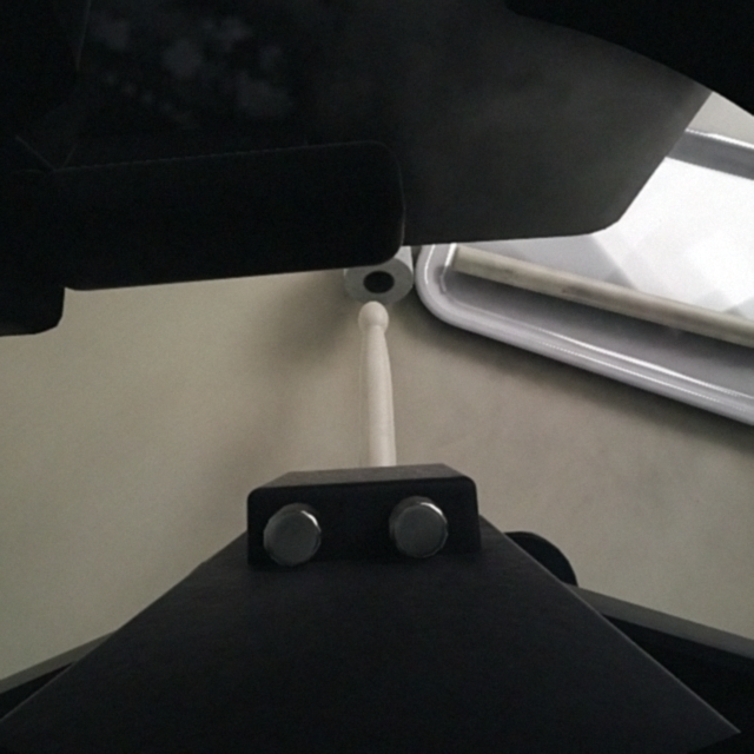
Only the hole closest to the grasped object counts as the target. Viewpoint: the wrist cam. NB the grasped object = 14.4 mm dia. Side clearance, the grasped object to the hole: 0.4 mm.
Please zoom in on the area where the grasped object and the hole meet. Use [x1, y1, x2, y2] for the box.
[290, 220, 470, 400]
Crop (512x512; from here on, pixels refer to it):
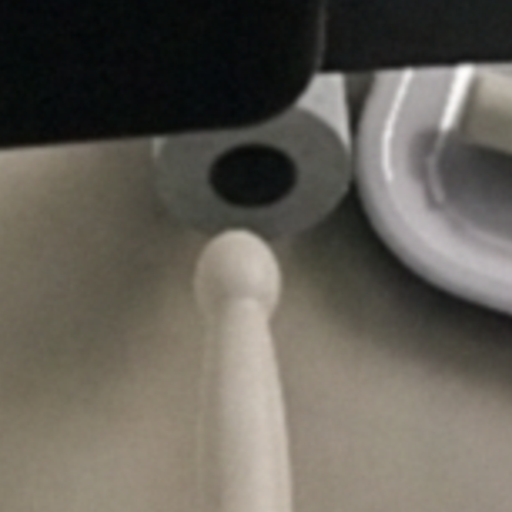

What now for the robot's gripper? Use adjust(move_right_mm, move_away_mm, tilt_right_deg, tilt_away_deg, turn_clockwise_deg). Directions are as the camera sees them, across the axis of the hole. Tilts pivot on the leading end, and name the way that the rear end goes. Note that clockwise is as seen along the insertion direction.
adjust(3.6, -0.2, 0, 0, 0)

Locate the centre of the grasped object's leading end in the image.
[235, 238]

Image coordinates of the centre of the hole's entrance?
[253, 176]

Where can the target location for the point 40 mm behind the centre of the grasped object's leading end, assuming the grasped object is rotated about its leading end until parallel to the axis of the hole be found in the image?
[243, 434]

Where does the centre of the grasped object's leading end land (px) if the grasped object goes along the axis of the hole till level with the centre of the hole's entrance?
[233, 178]
